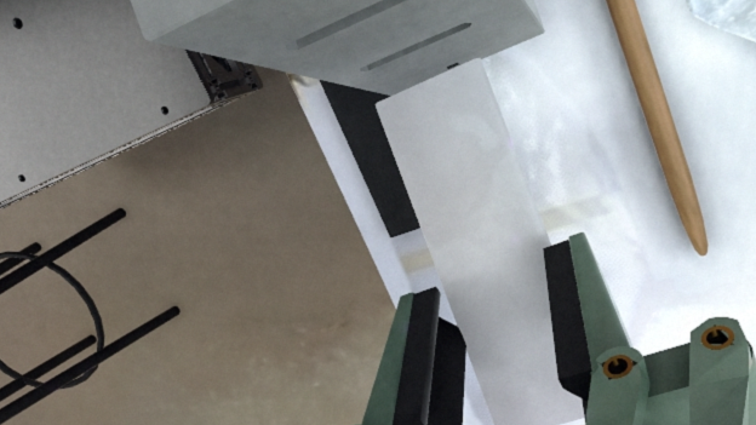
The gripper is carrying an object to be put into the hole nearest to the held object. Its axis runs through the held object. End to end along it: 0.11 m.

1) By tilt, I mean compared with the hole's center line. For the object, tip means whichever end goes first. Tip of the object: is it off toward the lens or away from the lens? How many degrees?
Away from the lens, 3°
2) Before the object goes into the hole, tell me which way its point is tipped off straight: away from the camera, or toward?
Away
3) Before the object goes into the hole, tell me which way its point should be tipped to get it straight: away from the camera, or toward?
Toward
